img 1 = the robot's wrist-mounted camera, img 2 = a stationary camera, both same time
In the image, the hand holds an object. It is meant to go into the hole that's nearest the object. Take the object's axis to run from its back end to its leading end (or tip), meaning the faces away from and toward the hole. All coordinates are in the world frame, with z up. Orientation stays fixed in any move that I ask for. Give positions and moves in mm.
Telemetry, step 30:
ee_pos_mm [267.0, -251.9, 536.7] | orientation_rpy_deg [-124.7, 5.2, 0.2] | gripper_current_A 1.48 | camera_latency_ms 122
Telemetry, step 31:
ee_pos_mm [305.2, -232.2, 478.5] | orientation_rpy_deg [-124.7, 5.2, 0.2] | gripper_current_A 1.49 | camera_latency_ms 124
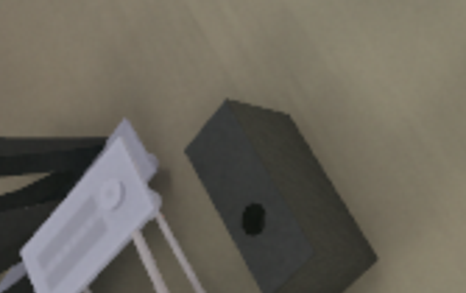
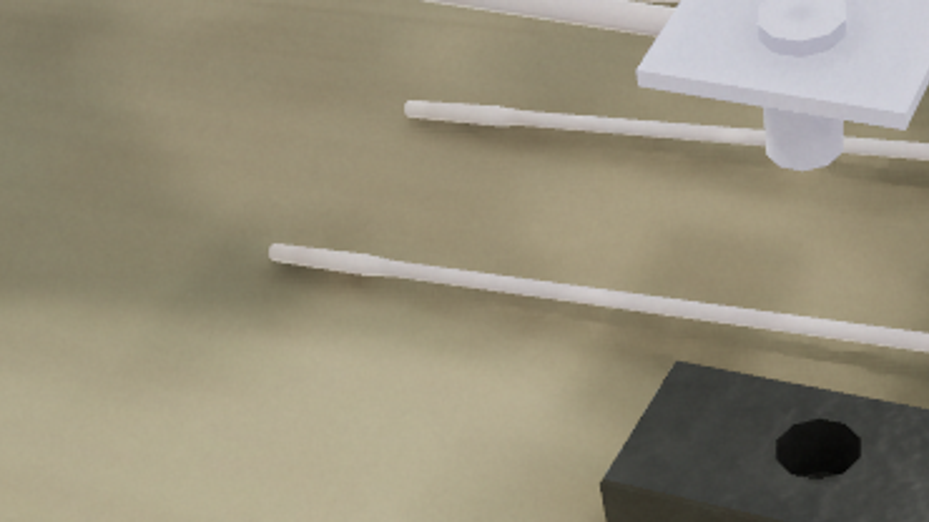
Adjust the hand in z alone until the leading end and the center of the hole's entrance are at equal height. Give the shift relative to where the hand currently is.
[0.0, 0.0, -33.2]

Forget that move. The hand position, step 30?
[267.0, -251.9, 536.7]
